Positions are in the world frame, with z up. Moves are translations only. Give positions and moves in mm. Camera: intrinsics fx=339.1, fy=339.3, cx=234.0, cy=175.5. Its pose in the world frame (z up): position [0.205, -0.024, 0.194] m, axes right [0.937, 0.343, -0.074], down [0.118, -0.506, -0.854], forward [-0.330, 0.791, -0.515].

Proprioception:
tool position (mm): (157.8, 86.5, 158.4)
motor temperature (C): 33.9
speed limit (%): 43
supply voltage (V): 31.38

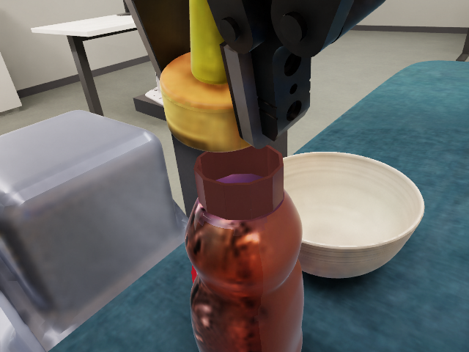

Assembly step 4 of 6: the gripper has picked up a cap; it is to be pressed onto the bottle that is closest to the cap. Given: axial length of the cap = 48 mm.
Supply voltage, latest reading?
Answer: 31.38 V

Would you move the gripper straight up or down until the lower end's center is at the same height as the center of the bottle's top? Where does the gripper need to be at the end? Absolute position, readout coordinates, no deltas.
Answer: (157.8, 86.5, 142.7)

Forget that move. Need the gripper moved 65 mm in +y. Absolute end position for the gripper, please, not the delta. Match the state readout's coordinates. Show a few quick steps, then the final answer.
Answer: Now at (157.8, 86.5, 158.4)
Move by (0.0, 65.0, 0.0)
x: 157.8 + 0.0 = 157.8
y: 86.5 + 65.0 = 151.5
z: 158.4 + 0.0 = 158.4
Final answer: (157.8, 151.5, 158.4)
